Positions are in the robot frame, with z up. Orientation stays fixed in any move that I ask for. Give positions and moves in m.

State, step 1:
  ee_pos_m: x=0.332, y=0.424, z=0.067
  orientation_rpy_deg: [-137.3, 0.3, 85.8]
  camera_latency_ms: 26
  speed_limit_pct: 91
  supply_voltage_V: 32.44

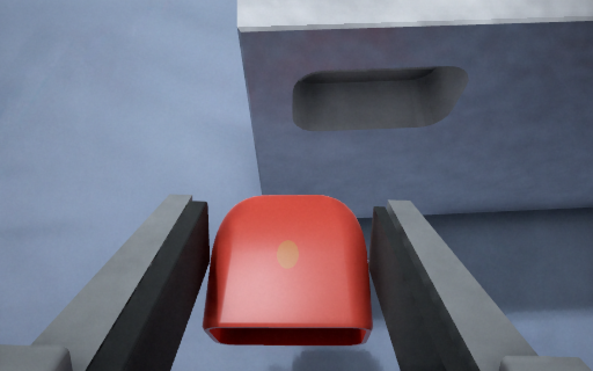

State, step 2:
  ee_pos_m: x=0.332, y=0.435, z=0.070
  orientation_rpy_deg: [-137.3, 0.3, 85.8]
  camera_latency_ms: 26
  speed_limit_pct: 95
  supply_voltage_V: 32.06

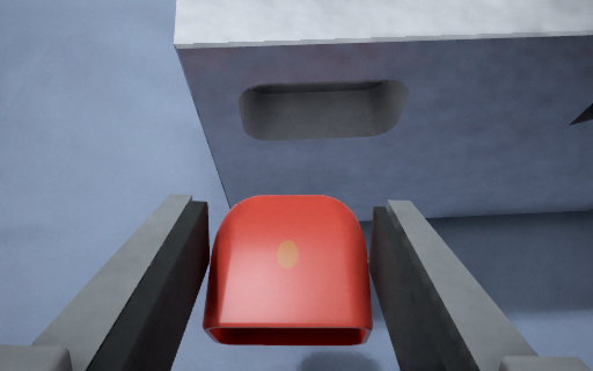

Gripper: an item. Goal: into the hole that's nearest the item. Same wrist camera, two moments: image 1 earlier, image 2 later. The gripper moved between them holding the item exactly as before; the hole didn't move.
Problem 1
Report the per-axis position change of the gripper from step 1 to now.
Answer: x=0.000, y=0.011, z=0.003
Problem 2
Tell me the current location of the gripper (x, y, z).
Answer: x=0.332, y=0.435, z=0.070
